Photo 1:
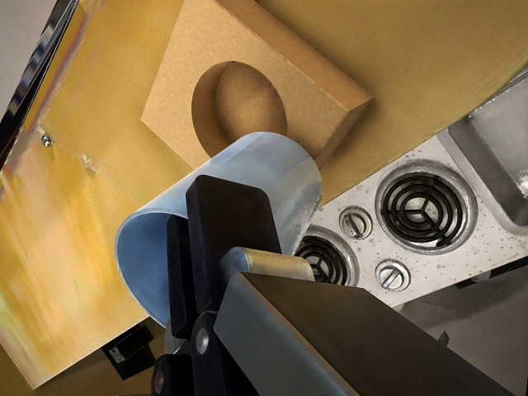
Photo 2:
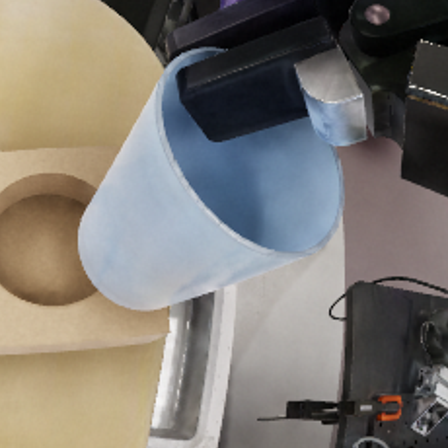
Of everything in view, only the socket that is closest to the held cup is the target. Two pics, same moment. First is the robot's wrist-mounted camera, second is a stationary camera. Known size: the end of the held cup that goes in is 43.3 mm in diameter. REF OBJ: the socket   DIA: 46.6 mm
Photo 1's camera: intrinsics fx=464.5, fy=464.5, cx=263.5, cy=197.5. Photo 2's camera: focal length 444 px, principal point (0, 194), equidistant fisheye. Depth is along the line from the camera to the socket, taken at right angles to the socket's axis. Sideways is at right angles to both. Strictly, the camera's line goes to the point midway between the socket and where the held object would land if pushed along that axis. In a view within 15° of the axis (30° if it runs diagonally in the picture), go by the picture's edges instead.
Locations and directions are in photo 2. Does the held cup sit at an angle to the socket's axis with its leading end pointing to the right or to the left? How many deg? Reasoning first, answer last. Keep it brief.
Leading end at (138, 246)
50 mm back along its center line: (224, 174)
If it were straight, that would be at (191, 170)
The difference has a component of 34.4 px to the right
At about 4.35 px/mm, that's 34.4 / 4.35 = 7.9 mm
Its back end leans asin(7.9 / 50) = 9° that way, so its leading end points to the left
Final answer: 9 degrees left
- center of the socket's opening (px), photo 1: (236, 120)
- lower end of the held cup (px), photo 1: (272, 180)
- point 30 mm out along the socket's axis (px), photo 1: (187, 140)
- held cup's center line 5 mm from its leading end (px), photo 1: (267, 186)
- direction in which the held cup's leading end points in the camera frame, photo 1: [0.40, -0.48, 0.78]
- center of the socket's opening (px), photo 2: (52, 235)
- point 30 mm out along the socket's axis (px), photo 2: (58, 195)
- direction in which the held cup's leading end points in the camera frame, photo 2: [-0.12, 0.42, 0.90]
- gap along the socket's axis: 4.0 mm
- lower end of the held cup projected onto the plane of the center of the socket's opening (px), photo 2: (136, 250)
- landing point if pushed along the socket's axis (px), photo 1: (277, 177)

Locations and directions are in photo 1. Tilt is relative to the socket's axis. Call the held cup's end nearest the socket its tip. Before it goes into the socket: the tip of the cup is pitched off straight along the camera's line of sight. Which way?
Away from the lens

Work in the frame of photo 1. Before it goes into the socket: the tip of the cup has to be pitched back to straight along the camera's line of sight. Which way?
Toward the lens

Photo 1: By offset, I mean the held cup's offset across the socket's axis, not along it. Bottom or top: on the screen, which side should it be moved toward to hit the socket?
top
